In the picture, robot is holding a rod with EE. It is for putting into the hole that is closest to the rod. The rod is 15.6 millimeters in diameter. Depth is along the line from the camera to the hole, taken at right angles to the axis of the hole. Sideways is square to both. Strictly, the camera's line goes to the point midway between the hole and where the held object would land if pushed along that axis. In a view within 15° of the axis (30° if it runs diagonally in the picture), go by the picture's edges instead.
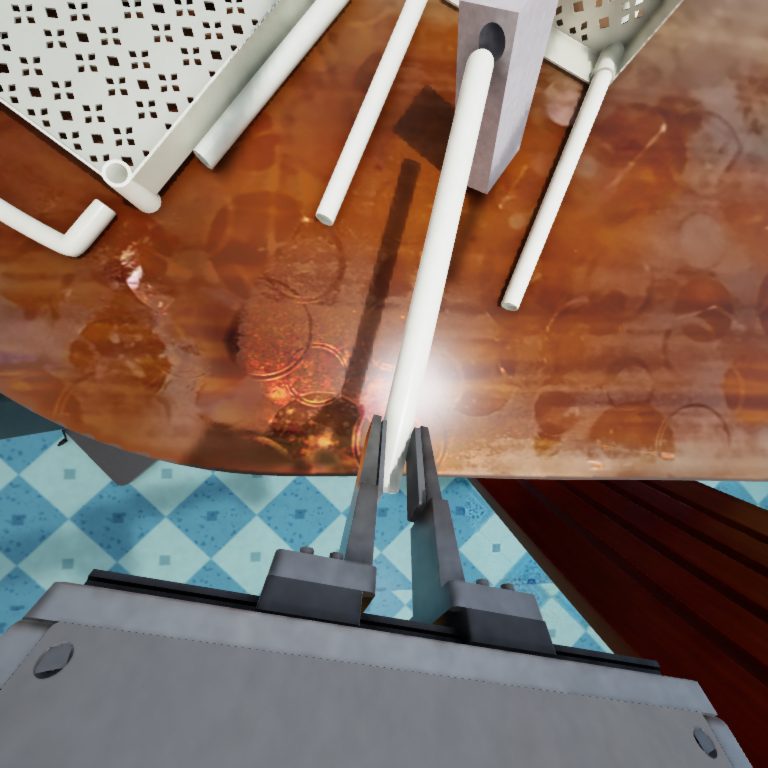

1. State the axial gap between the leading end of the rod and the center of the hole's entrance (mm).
9.3

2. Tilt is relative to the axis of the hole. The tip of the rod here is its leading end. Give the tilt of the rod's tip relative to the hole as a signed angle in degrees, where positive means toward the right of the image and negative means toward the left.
-20°

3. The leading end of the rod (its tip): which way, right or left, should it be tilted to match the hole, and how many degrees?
Right, 20°

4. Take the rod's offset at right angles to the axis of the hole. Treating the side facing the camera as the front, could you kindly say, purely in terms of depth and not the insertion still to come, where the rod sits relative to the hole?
Behind it

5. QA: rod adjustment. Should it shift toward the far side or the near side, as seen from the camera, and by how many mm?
Near side, 4.1 mm

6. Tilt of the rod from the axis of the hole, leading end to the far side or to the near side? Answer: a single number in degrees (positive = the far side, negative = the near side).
+11

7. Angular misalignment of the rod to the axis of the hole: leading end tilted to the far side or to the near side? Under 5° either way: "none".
Far side

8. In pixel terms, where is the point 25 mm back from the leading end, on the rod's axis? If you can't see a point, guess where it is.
(471, 103)

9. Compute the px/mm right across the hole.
2.1

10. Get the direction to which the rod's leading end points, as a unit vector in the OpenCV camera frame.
[0.23, -0.97, 0.09]

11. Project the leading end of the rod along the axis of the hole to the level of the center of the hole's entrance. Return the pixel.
(488, 53)

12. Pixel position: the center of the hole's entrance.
(491, 43)

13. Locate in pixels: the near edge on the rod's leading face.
(489, 50)

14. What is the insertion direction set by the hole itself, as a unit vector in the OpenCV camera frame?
[0.58, -0.81, 0.05]

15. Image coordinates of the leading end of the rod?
(479, 65)

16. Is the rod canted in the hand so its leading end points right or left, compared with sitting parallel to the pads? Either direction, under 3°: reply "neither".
neither
